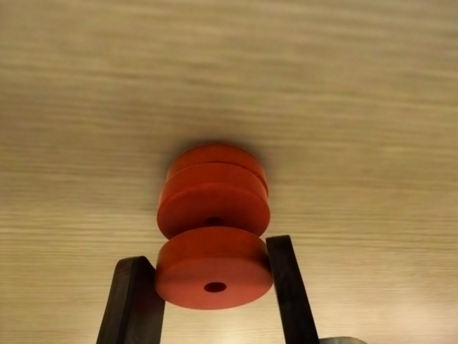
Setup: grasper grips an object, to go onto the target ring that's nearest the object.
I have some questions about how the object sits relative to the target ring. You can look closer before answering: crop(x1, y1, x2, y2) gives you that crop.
crop(140, 124, 360, 344)
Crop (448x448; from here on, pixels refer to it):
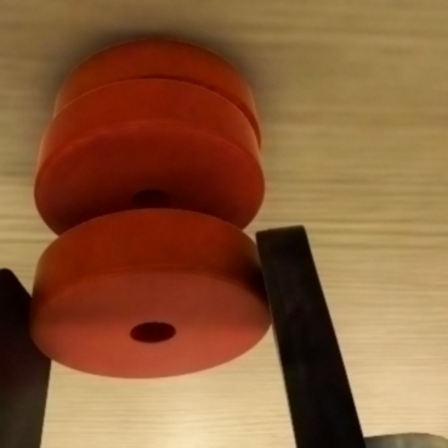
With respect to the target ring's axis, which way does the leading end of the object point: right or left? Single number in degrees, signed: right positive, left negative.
-1
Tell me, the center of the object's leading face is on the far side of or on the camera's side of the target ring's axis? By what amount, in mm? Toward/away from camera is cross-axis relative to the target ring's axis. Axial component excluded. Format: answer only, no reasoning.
far side, 9.3 mm
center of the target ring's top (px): (151, 203)
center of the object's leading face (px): (150, 273)
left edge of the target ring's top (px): (33, 206)
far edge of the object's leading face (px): (151, 324)
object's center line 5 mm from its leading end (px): (151, 302)
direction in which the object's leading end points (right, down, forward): [-0.06, -0.69, 0.72]
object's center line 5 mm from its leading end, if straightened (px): (151, 302)
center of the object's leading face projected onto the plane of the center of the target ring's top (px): (150, 236)
